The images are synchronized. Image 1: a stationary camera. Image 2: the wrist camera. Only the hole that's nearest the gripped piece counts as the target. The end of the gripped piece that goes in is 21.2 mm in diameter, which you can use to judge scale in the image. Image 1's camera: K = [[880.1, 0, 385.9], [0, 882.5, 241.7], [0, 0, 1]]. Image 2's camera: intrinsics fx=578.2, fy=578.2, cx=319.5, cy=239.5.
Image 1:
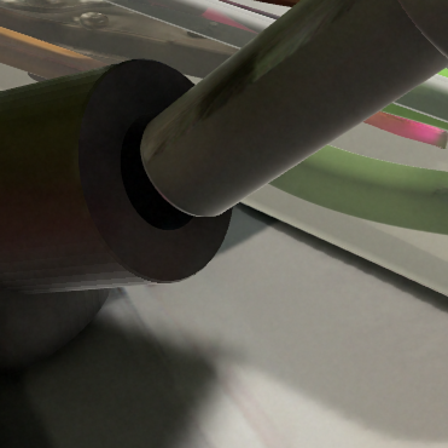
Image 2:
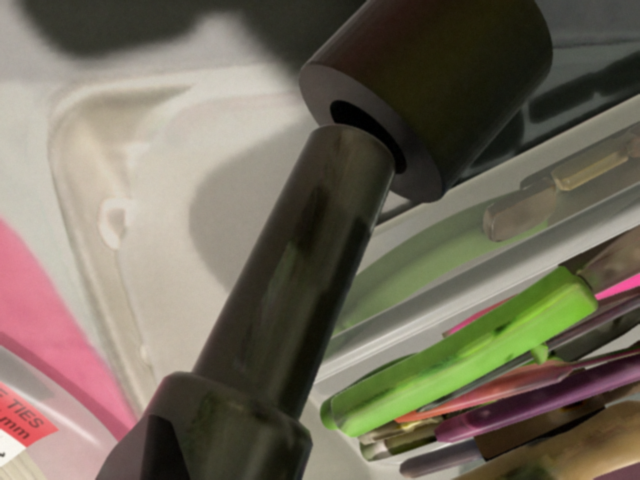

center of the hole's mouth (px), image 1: (164, 171)
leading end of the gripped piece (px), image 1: (184, 169)
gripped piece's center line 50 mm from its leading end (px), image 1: (392, 17)
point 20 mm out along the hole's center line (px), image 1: (251, 157)
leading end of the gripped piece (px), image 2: (353, 152)
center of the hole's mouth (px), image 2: (367, 138)
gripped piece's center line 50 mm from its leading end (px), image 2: (259, 365)
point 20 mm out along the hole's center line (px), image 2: (306, 203)
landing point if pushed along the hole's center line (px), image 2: (366, 138)
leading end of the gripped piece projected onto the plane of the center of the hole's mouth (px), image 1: (165, 172)

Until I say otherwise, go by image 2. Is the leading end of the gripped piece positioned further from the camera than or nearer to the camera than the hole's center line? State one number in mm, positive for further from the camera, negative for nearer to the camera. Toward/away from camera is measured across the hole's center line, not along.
0.3

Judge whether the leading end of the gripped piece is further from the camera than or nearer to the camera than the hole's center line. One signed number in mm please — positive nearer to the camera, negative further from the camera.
-0.3

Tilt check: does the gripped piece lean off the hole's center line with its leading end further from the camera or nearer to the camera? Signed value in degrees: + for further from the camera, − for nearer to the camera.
14

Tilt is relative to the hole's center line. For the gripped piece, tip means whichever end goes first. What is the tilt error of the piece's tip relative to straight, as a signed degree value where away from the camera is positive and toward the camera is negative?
+14°

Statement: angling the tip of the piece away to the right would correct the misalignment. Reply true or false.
true

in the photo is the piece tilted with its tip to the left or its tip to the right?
left
